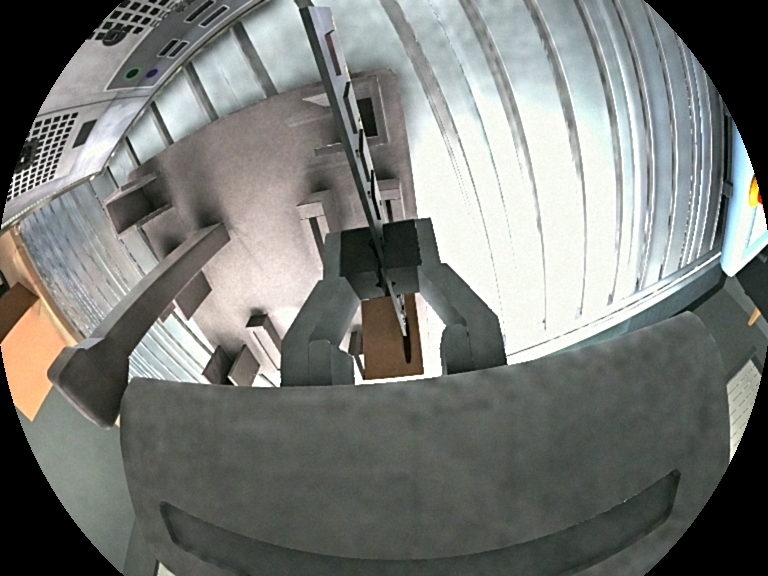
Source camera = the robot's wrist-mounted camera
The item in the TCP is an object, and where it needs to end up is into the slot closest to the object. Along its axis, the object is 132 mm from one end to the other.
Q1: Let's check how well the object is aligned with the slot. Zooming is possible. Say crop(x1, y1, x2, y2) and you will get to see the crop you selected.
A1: crop(240, 90, 550, 400)
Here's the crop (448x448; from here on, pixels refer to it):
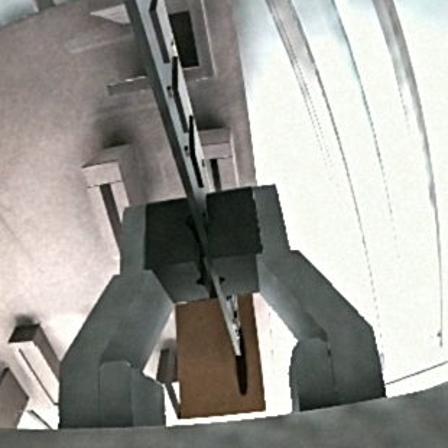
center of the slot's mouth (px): [238, 353]
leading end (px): [234, 316]
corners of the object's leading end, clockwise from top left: [229, 282], [233, 281], [240, 354], [236, 355]
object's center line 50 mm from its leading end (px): [212, 235]
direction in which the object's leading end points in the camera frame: [0.18, 0.49, 0.85]
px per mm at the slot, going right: 2.7
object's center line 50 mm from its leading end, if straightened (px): [216, 248]
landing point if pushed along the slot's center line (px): [236, 323]

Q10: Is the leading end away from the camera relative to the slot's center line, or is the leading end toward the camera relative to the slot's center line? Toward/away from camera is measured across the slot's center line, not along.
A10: away

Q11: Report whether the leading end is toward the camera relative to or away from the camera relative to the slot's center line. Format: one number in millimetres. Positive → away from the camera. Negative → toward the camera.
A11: 12.1

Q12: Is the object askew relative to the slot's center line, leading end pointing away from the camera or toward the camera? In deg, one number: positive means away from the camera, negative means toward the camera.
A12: -4.8

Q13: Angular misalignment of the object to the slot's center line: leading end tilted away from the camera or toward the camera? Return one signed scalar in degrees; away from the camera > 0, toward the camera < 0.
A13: -4.8
